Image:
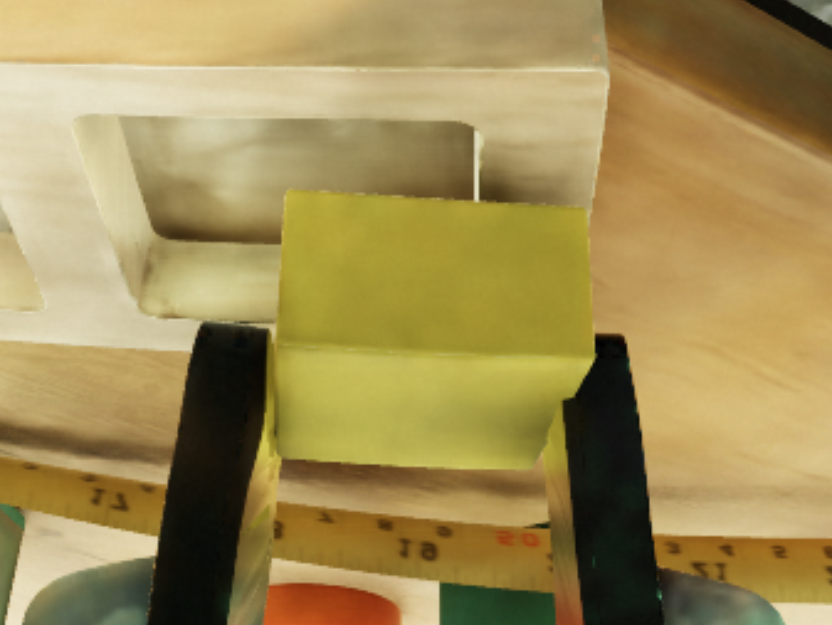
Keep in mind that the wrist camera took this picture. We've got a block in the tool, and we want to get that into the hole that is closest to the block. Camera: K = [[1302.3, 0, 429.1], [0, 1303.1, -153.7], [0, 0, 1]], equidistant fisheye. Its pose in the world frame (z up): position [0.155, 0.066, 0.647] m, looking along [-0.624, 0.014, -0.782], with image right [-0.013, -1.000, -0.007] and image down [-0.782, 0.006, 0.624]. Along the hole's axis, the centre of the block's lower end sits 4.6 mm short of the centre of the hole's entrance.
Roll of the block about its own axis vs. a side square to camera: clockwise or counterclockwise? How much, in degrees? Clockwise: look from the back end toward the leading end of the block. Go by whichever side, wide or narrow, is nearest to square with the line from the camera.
Clockwise, 5°
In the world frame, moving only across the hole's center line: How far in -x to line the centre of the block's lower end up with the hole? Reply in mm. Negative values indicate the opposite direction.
-0.7
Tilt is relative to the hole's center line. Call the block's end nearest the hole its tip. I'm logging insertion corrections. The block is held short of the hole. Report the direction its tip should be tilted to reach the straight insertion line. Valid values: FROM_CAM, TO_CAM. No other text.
FROM_CAM
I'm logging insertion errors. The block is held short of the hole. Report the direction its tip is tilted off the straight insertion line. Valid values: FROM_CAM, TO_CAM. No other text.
TO_CAM
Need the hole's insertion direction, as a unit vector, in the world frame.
[0.00, 0.00, -1.00]
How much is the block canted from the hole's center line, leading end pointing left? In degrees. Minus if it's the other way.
0
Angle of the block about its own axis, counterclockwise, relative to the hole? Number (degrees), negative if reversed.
-7
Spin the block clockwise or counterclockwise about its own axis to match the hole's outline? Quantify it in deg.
Counterclockwise, 7°
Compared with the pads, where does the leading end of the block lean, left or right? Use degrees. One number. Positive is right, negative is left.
-1
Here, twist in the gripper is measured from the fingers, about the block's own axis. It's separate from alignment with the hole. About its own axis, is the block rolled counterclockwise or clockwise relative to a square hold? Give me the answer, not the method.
Clockwise
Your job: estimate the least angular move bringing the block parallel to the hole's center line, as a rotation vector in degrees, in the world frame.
[0, 6, 0]
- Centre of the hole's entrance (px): (289,231)
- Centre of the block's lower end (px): (421,273)
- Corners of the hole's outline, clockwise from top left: (67,110), (481,115), (475,325), (139,318)
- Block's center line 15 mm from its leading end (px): (419,408)
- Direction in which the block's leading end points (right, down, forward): [0.01, -0.70, 0.71]
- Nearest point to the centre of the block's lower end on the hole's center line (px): (285,268)
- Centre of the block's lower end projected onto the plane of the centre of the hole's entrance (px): (421,236)
